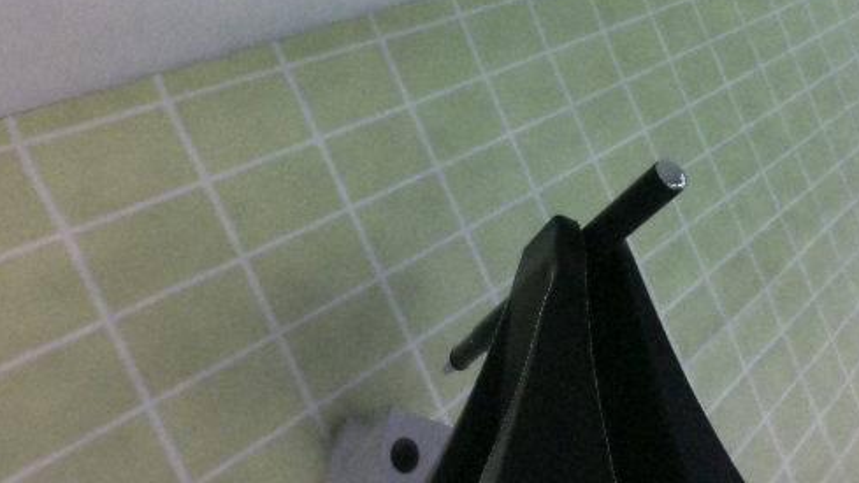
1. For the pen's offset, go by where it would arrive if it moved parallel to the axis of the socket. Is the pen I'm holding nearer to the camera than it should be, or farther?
It's farther than it should be.
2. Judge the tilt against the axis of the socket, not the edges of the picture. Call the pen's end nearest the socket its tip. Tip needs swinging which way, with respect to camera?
Toward the camera.
